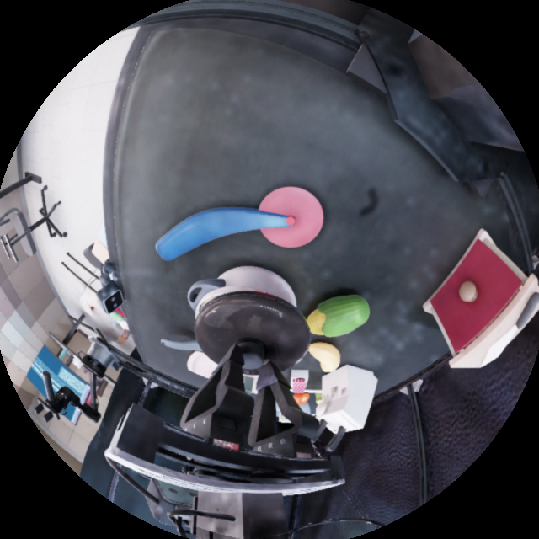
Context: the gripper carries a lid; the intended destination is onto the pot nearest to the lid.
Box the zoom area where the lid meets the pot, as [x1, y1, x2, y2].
[130, 180, 400, 450]
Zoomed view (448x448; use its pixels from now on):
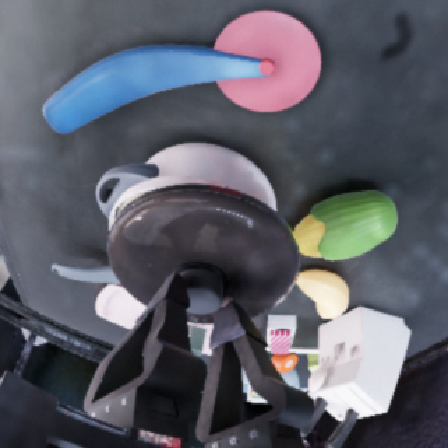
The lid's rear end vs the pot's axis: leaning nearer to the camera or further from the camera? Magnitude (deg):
Nearer, 10 degrees
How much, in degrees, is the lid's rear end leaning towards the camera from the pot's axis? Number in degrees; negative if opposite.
+10
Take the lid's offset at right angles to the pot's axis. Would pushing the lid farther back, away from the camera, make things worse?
No
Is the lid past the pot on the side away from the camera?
No
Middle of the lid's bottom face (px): (202, 262)
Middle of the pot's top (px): (191, 252)
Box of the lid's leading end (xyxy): [109, 182, 299, 315]
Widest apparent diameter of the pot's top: 177 px
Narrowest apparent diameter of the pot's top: 100 px
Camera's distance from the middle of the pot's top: 21.5 cm
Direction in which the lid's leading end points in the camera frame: [0.03, -0.45, 0.89]
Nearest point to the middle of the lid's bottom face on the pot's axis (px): (187, 270)
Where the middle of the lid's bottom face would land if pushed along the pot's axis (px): (206, 243)
